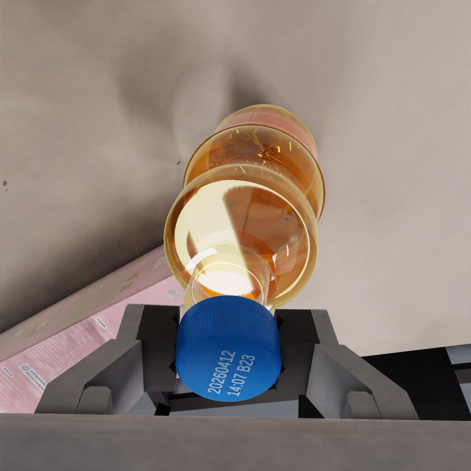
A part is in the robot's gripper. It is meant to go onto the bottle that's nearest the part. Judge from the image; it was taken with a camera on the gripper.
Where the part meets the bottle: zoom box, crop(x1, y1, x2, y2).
crop(110, 220, 320, 430)
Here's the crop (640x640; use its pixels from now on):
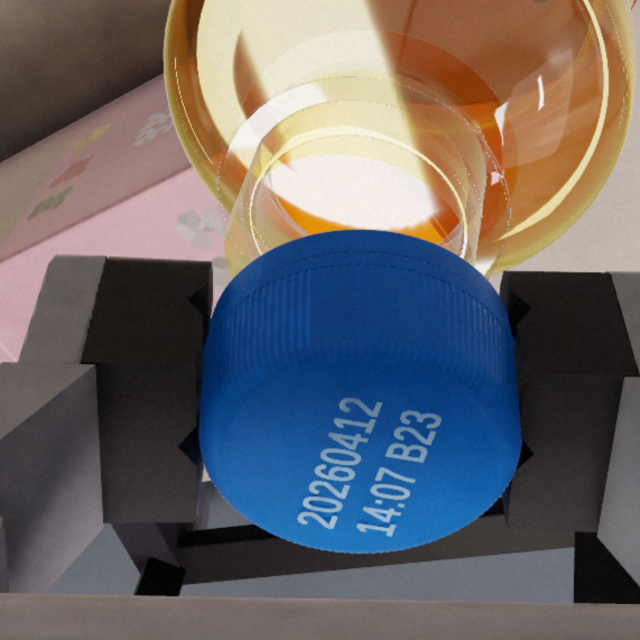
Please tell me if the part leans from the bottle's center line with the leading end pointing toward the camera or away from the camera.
Toward
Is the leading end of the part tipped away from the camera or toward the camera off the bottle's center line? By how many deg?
Toward, 4.0 deg
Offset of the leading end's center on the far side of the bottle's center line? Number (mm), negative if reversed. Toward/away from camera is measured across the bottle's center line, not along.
-0.7
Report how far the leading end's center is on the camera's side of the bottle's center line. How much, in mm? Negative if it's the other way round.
0.7
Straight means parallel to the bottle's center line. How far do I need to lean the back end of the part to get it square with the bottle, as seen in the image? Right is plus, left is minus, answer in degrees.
-9.3°
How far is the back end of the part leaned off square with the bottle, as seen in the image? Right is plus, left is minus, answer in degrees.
9.3°
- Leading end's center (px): (360, 338)
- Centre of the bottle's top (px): (357, 226)
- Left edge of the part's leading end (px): (210, 319)
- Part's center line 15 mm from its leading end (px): (359, 469)
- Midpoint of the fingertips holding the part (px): (355, 312)
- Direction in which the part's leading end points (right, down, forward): [-0.01, -0.56, 0.83]
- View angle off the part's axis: 45.8 deg
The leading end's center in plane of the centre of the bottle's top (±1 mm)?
No
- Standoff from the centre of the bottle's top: 17.6 mm
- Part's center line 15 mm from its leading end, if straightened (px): (333, 455)
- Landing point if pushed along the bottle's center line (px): (385, 227)
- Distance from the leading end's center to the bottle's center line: 3.0 mm
